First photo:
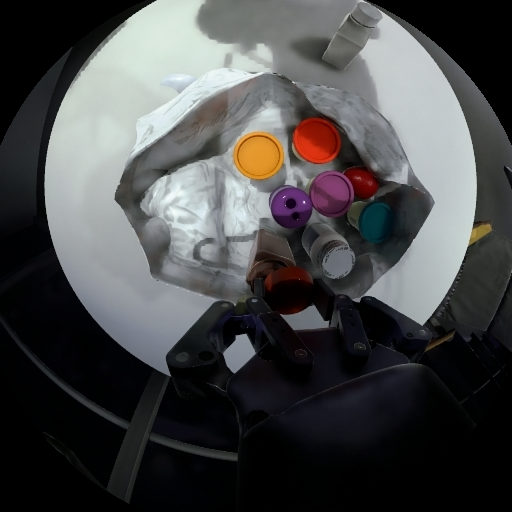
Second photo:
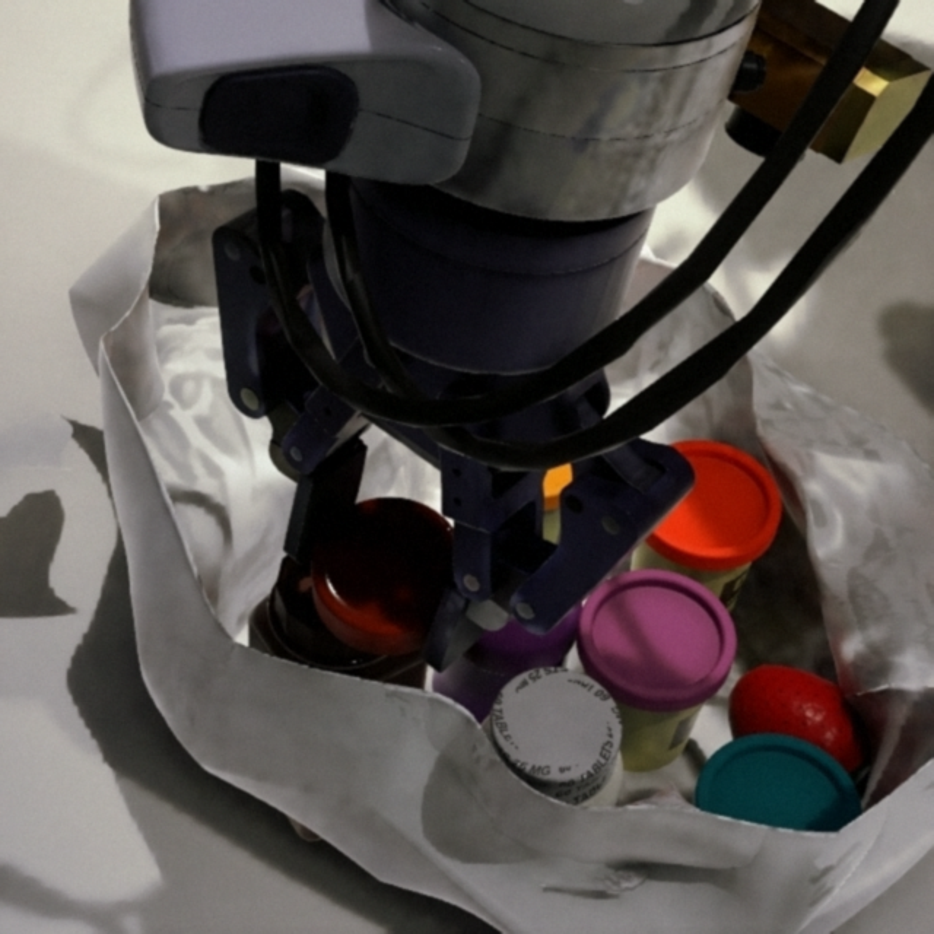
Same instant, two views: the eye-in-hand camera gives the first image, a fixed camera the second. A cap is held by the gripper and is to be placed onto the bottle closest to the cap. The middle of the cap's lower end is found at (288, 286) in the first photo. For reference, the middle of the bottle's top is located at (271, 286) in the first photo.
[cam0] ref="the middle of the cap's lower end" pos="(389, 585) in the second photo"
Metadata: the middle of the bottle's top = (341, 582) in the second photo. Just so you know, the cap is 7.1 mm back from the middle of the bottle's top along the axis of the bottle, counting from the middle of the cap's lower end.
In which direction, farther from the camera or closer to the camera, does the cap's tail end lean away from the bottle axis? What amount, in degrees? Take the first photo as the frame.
10 degrees farther
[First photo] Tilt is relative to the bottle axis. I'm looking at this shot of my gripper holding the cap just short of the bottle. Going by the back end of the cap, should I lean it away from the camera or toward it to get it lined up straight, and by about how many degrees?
Toward the camera, 10°
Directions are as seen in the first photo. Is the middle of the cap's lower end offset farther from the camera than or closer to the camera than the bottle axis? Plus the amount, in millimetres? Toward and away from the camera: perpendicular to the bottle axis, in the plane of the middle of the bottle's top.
1 mm closer
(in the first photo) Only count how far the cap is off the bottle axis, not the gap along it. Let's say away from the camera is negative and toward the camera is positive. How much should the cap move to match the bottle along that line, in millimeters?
-1 mm
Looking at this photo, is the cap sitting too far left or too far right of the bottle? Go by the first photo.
It's sitting too far right.
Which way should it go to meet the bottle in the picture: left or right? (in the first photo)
Left
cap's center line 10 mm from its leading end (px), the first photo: (289, 294)
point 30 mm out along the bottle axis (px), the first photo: (272, 306)
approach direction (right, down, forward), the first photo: [0.03, -0.39, 0.92]
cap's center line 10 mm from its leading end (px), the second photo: (388, 569)
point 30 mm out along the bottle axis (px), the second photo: (345, 518)
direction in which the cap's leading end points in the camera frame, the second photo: [-0.01, 0.50, 0.87]
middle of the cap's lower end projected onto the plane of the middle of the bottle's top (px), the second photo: (388, 600)
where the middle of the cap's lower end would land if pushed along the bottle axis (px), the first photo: (287, 282)
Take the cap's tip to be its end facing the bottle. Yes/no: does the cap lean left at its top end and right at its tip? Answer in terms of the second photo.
yes
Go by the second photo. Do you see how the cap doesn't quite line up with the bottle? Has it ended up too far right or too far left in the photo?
It's ended up too far right.
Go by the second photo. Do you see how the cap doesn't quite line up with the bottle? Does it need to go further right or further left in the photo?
It needs to go further left.
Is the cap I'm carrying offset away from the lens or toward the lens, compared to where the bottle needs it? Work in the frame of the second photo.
It's offset toward the lens.
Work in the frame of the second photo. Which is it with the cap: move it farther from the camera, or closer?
Move it farther from the camera, 5 mm.
